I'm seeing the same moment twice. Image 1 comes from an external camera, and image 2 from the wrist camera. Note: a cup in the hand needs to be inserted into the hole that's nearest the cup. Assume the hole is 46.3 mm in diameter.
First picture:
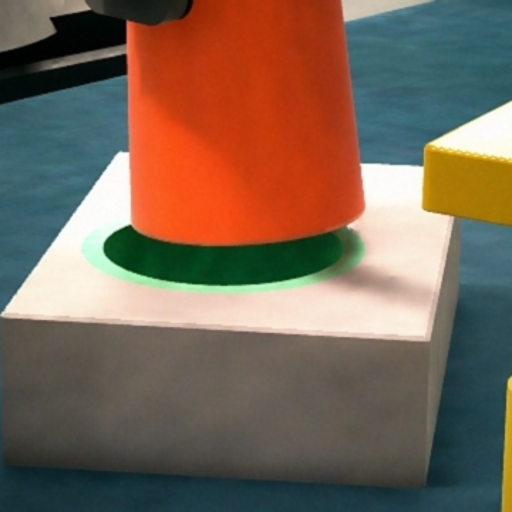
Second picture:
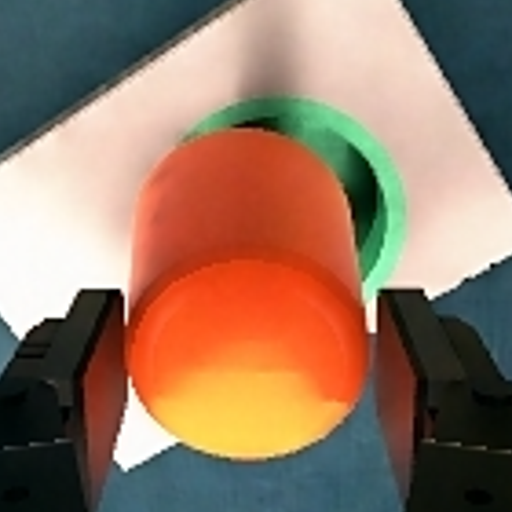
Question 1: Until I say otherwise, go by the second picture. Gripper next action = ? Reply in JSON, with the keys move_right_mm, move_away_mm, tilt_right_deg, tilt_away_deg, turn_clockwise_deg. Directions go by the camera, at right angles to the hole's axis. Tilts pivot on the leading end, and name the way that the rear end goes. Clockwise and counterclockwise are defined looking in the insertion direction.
{"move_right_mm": 7.5, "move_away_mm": -0.3, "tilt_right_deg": -1, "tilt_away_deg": -5, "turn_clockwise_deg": 0}
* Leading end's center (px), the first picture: (248, 215)
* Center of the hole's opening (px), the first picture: (223, 246)
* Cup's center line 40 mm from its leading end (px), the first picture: (234, 11)
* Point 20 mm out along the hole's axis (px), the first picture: (224, 146)
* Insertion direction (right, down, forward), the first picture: [-0.01, 0.95, 0.31]
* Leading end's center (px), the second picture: (242, 231)
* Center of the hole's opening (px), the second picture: (277, 223)
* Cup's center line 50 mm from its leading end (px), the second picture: (239, 356)
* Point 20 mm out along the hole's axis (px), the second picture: (279, 256)
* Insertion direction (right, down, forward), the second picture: [0.04, -0.35, 0.94]
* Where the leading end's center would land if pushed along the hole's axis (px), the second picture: (242, 224)
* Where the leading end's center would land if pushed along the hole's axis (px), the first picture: (248, 237)
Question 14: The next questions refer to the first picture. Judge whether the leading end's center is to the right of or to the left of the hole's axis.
Right
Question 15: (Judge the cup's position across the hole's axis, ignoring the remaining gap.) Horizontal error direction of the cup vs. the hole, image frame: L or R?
R
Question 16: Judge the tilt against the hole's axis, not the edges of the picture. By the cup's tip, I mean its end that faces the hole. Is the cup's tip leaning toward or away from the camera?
It's leaning toward the camera.
